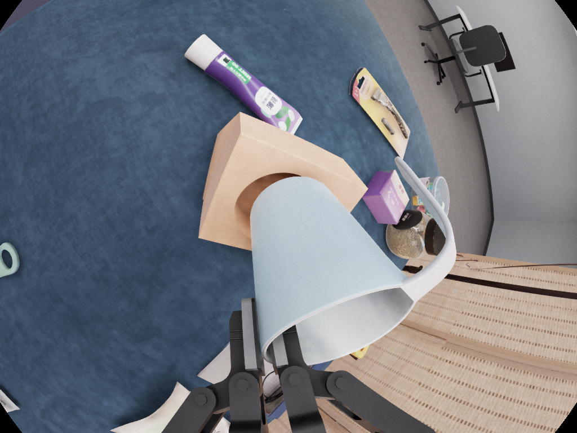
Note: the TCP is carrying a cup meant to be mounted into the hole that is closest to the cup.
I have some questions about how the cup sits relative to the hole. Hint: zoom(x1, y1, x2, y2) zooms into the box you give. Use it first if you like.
zoom(190, 140, 450, 400)
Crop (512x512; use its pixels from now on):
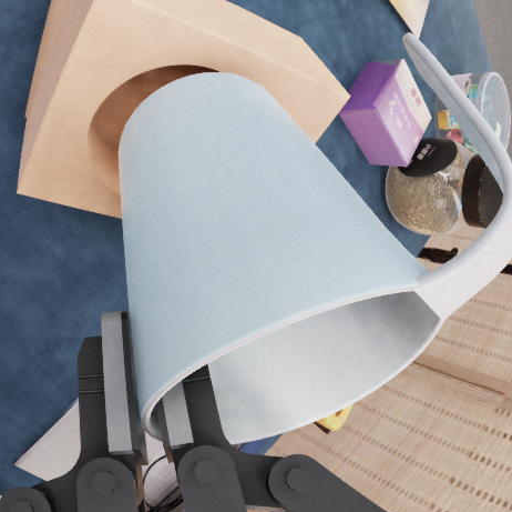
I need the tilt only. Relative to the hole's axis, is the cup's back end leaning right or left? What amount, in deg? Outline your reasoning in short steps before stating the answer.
Leading end at [202, 144]
50 mm back along its center line: [241, 240]
If it were straight, that would be at [235, 243]
The difference has a component of 7.0 px right
At about 3.21 px/mm, that's 7.0 / 3.21 = 2.2 mm
Its back end leans asin(2.2 / 50) = 3° that way, so its leading end points left
So: 3 deg right
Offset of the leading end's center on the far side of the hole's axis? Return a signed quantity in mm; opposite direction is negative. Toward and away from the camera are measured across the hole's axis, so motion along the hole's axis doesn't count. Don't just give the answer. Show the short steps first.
Leading end at [202, 144], hole at [175, 142]
Gap along the axis ≈ 8.3 mm
Pushed straight in, it lands at [197, 131]
Its miss has a component of 3.5 px toward the camera
Scale that way ≈ 1.93 px/mm
Offset = 3.5 / 1.93 = 1.8 mm
So: -1.8
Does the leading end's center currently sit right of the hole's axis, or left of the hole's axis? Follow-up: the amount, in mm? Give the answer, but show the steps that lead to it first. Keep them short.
Leading end at [202, 144], hole at [175, 142]
Gap along the axis ≈ 8.3 mm
Pushed straight in, it lands at [197, 131]
Its miss has a component of 24.6 px right
Scale that way ≈ 2.48 px/mm
Offset = 24.6 / 2.48 = 9.9 mm
So: 9.9 mm right
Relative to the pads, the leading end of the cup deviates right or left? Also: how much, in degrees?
4 deg left
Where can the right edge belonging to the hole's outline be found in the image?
[258, 117]
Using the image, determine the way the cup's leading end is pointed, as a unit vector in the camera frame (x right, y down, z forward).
[-0.23, -0.60, 0.76]
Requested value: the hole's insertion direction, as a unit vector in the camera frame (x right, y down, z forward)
[-0.20, -0.63, 0.75]
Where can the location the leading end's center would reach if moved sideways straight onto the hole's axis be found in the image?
[178, 155]
